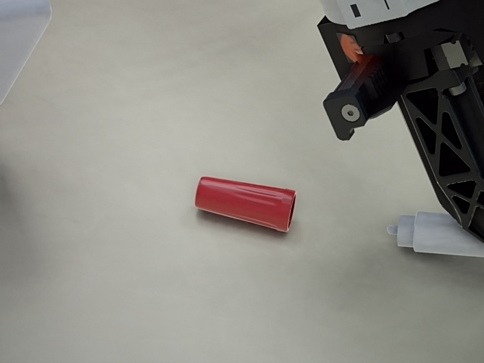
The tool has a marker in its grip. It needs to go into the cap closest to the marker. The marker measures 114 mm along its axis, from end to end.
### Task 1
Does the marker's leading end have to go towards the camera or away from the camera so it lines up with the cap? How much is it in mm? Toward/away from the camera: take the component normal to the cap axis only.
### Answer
Hard to tell from this view: somewhere between 8.0 mm towards and 11.0 mm away. I'd look again from closer, or from another side.

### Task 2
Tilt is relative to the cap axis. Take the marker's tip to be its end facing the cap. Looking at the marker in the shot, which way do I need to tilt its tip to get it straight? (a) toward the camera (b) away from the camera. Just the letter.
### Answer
a

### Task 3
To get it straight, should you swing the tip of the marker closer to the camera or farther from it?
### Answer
closer

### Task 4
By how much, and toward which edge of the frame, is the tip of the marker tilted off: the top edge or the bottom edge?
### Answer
7° toward the bottom edge

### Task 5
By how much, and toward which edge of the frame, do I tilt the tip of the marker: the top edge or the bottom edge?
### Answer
7° toward the top edge

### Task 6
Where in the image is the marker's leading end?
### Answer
x=387, y=229

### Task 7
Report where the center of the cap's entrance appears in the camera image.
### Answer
x=291, y=211

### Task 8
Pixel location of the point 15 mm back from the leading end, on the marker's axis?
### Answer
x=428, y=232

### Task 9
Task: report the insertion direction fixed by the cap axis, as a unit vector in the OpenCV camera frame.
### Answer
[-0.97, -0.20, 0.11]

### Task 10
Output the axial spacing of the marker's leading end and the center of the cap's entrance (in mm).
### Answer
34.8

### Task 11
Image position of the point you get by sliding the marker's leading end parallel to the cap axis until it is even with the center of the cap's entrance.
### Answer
x=293, y=209

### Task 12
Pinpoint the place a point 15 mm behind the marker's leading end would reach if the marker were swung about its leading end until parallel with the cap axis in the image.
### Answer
x=428, y=237

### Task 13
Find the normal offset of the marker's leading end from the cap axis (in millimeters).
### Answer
3.3
